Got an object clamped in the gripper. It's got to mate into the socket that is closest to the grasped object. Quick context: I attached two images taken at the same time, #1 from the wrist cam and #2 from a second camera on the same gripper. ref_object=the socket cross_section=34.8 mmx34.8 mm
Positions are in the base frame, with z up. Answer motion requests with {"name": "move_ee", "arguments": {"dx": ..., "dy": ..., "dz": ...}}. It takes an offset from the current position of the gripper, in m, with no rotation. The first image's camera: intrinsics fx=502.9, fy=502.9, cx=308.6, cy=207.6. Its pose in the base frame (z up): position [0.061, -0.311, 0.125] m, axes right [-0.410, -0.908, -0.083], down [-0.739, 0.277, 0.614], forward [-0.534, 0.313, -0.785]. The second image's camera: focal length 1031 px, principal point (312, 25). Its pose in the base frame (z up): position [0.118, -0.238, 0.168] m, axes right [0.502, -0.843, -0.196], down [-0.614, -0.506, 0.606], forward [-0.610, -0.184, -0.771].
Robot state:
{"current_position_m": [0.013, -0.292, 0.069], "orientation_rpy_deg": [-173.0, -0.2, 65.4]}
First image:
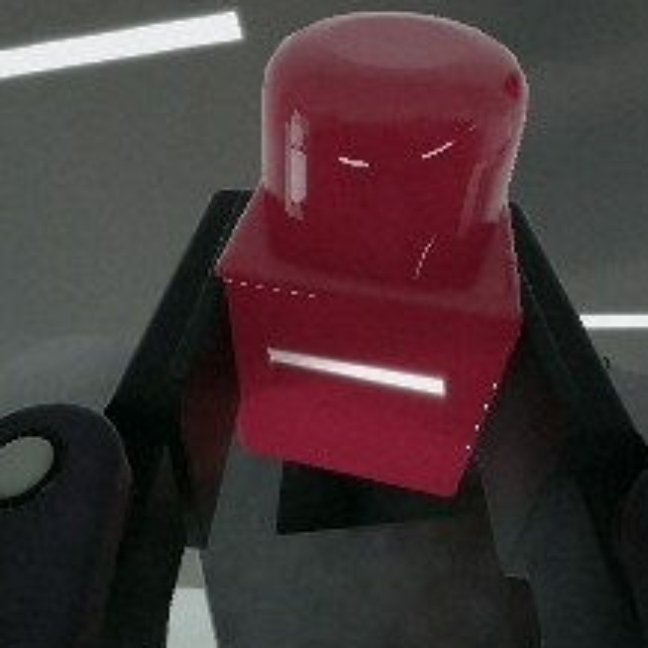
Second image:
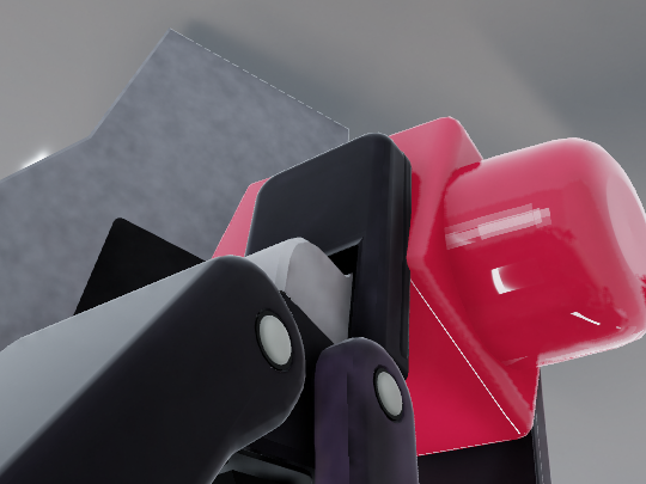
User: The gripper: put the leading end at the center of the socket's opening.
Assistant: {"name": "move_ee", "arguments": {"dx": -0.022, "dy": 0.008, "dz": -0.004}}
